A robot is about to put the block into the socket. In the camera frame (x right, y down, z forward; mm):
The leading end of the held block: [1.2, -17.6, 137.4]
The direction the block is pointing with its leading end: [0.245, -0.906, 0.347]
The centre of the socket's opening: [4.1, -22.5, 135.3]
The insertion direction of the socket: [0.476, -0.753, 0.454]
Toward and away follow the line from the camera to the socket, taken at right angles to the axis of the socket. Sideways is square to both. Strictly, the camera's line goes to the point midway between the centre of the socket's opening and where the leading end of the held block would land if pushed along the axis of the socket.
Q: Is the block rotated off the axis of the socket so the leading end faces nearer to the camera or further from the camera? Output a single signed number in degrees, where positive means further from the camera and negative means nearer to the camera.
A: -5

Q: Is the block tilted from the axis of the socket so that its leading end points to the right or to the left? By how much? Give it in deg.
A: 17° left

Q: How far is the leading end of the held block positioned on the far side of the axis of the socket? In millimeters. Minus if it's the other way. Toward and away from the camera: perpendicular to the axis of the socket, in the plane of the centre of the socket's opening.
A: 4
